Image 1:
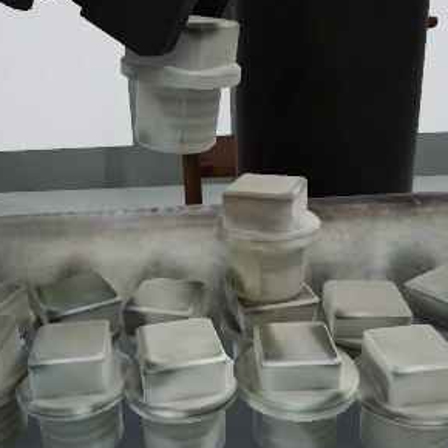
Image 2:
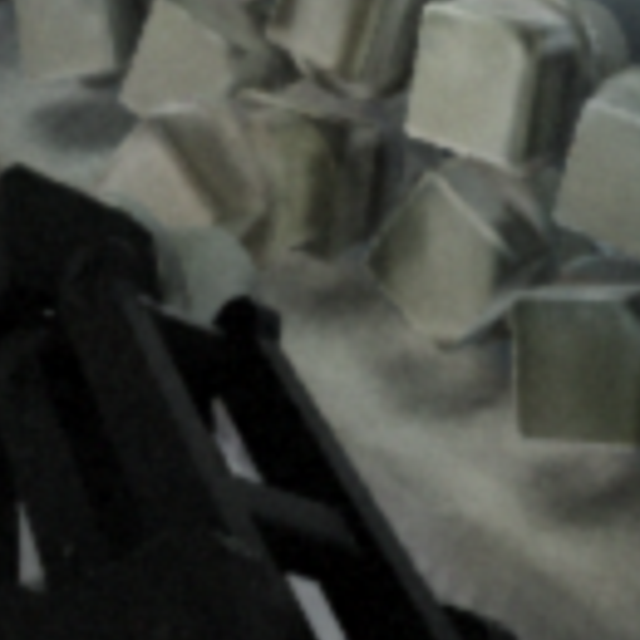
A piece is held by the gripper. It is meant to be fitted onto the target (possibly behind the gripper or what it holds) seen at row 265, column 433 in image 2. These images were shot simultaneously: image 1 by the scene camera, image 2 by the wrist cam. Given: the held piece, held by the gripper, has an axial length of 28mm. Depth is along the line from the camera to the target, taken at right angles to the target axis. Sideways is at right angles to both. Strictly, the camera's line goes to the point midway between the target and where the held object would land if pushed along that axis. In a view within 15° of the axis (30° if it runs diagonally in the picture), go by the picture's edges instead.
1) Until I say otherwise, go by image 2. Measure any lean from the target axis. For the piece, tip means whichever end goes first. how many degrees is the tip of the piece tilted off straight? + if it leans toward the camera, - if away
+2°

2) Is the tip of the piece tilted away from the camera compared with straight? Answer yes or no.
no

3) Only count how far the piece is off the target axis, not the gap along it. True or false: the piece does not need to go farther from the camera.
True

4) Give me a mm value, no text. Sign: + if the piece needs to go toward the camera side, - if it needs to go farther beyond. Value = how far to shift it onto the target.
3.4

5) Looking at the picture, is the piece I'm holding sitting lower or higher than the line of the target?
higher

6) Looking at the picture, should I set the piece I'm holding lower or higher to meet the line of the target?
lower

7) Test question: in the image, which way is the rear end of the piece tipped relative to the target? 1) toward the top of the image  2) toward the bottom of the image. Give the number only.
1
